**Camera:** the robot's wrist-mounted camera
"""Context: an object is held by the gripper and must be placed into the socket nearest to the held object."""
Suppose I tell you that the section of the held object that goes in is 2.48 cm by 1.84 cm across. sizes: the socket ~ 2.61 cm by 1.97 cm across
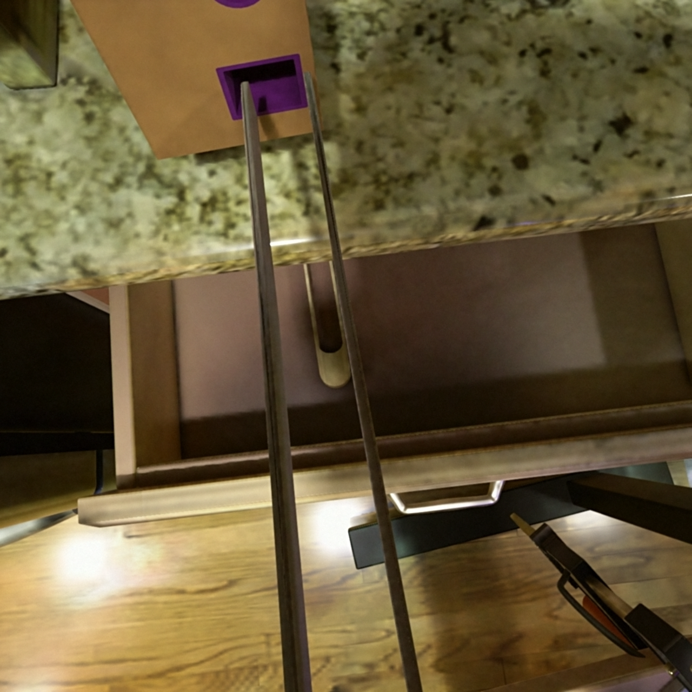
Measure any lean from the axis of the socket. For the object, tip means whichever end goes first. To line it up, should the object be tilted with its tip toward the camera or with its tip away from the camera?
Tilt it 4.5° with its tip toward the camera.
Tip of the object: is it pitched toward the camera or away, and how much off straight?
Away, 4.5°
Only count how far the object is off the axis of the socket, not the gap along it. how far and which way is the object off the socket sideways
5.2 mm right
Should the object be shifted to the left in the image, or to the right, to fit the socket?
It should be shifted to the left.
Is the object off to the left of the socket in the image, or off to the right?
It's off to the right.
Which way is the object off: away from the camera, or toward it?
toward
